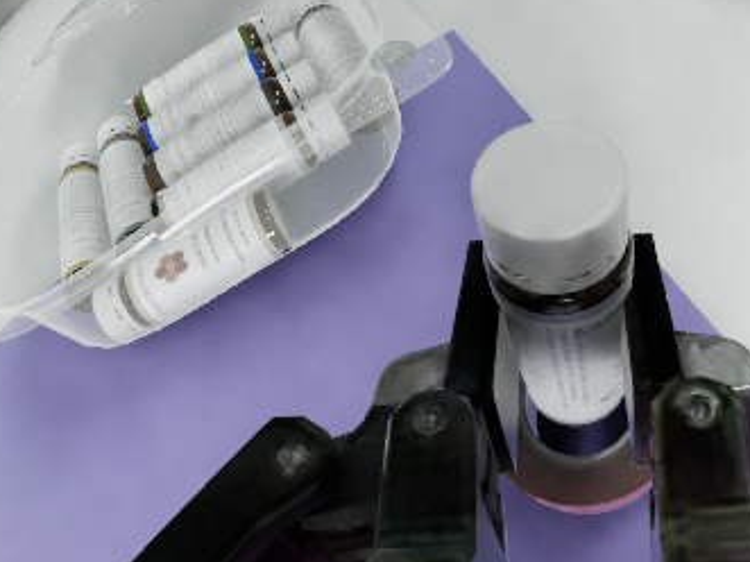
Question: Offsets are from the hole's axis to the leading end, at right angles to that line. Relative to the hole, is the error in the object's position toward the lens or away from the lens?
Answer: Away from the lens

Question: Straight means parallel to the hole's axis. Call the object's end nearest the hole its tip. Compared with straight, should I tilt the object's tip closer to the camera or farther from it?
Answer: Farther from the camera.
